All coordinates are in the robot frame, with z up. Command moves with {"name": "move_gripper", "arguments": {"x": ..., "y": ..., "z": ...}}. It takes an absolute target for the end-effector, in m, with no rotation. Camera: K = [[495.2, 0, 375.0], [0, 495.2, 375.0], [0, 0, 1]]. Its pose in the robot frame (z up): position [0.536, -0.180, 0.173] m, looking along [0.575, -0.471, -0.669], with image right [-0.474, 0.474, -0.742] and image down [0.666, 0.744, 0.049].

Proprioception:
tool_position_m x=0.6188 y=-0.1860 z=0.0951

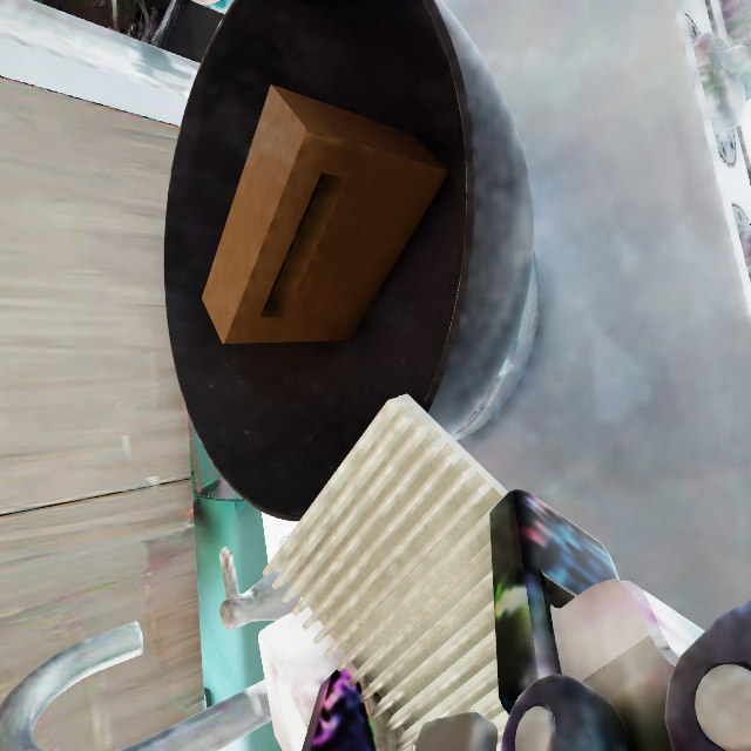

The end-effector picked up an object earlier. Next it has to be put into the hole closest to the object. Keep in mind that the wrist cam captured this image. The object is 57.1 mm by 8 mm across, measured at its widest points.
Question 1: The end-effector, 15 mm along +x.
{"name": "move_gripper", "arguments": {"x": 0.6338, "y": -0.1860, "z": 0.0951}}
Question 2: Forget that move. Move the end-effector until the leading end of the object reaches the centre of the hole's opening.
{"name": "move_gripper", "arguments": {"x": 0.6167, "y": -0.2722, "z": 0.0622}}
